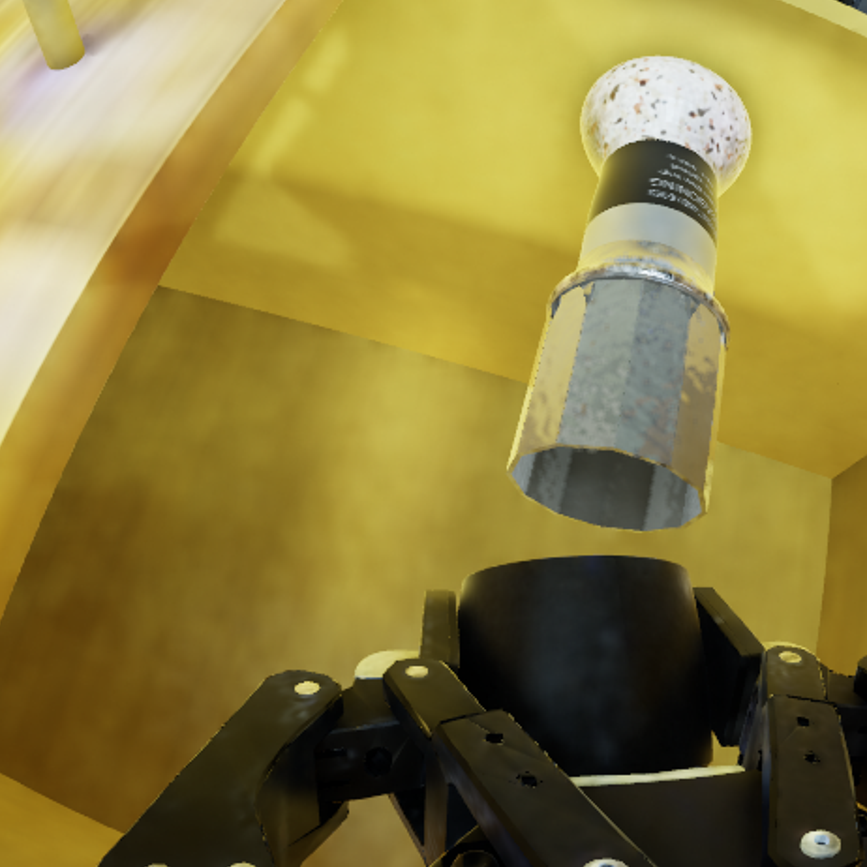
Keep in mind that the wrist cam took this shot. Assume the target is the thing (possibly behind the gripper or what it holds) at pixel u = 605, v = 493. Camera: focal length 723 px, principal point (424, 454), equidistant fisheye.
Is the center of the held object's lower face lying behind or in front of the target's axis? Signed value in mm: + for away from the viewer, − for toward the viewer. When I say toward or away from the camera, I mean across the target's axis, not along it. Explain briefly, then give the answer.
Leading end at (575, 578), target at (605, 493)
Gap along the axis ≈ 23.9 mm
Pushed straight on, it lands at (596, 483)
Its miss has a component of 8.4 px toward the viewer
Scale that way ≈ 1.65 px/mm
Offset = 8.4 / 1.65 = 5.1 mm
Answer: -5.1
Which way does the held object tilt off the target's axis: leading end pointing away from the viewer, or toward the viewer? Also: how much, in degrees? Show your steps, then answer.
If it were straight, the held object would be seen about 74° from end-on
It's seen about 80° from end-on
Its tail end leans 80 - 74 = 6° away from the viewer, so its leading end points toward the viewer
Answer: Toward, 6°
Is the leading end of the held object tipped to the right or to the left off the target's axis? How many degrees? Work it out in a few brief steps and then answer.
Leading end at (575, 578)
30 mm back along its center line: (578, 712)
If it were straight, that would be at (543, 708)
The difference has a component of 35.7 px to the right
At about 4.59 px/mm, that's 35.7 / 4.59 = 7.8 mm
Its tail end leans asin(7.8 / 30) = 15° that way, so its leading end points to the left
Answer: Left, 15°
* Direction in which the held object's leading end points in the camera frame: [0.01, -0.94, 0.35]
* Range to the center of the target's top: 17.7 cm
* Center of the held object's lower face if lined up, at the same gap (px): (585, 587)
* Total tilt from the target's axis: 16°
